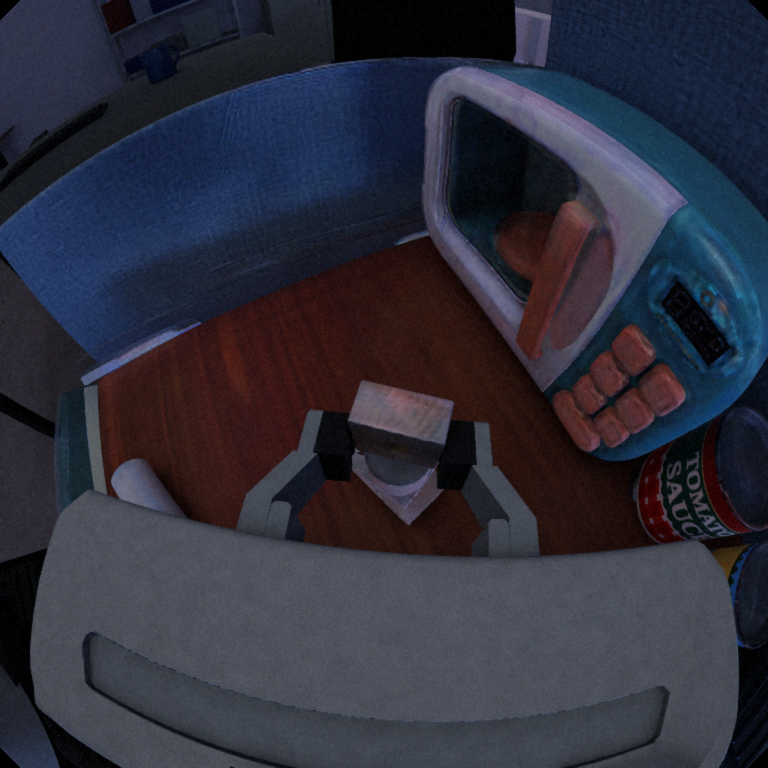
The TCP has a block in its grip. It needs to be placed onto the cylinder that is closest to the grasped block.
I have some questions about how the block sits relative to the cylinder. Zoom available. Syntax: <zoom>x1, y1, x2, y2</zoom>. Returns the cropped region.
<zoom>330, 390, 450, 510</zoom>
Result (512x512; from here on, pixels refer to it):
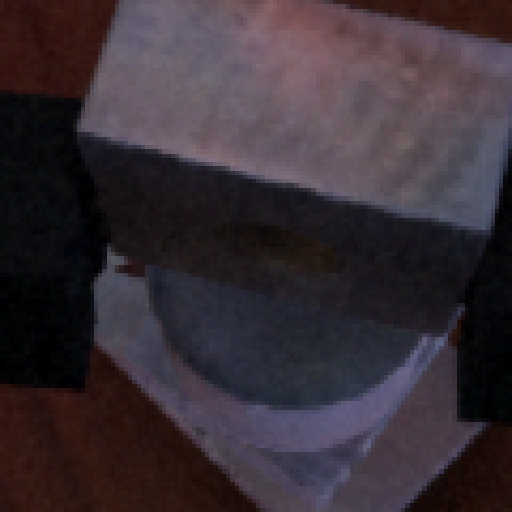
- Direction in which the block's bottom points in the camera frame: [0.02, 0.46, 0.89]
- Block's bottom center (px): [297, 221]
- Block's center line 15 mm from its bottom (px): [301, 160]

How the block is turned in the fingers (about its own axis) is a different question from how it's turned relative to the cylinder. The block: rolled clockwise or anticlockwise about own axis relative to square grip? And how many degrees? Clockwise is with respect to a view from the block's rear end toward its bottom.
10° clockwise

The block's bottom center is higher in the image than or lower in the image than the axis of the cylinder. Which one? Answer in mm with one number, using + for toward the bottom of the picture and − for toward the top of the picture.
0
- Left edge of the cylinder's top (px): [144, 265]

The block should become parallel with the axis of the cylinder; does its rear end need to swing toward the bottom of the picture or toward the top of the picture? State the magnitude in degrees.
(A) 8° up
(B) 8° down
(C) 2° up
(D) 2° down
D
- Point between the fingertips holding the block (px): [291, 143]
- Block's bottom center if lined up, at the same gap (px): [297, 216]
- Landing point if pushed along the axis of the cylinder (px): [296, 268]

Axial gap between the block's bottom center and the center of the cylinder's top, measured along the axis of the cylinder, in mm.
Unclear when looking along the axis: about 13 to 29 mm. A look from the side would settle it.
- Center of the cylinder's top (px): [295, 264]
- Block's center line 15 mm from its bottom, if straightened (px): [298, 167]
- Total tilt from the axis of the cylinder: 3°
